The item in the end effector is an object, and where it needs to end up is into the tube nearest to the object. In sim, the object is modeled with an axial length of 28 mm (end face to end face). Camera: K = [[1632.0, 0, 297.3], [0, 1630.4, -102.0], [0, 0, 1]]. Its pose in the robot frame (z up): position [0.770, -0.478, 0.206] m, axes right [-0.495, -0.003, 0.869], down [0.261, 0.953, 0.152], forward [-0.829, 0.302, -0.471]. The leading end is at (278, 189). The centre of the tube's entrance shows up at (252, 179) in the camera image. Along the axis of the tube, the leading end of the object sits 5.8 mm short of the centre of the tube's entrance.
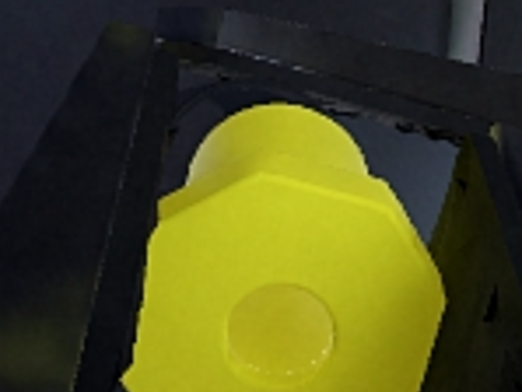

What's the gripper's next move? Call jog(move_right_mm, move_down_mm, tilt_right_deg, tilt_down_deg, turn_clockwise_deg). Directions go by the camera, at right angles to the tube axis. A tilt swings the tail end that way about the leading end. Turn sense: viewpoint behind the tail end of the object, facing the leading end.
jog(-1.8, -0.6, 5, -19, 0)
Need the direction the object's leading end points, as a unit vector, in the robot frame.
[-0.86, 0.11, -0.50]
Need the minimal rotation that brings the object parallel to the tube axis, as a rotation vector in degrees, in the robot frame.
[9, -6, -16]
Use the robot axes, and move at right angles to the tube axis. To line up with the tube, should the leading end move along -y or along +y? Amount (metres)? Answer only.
0.001 m -y
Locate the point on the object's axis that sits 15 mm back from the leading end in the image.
(279, 259)
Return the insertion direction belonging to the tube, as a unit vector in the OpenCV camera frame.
[-0.12, 0.13, 0.99]
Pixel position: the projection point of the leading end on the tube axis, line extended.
(258, 182)
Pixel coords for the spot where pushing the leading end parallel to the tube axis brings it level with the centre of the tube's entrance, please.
(271, 185)
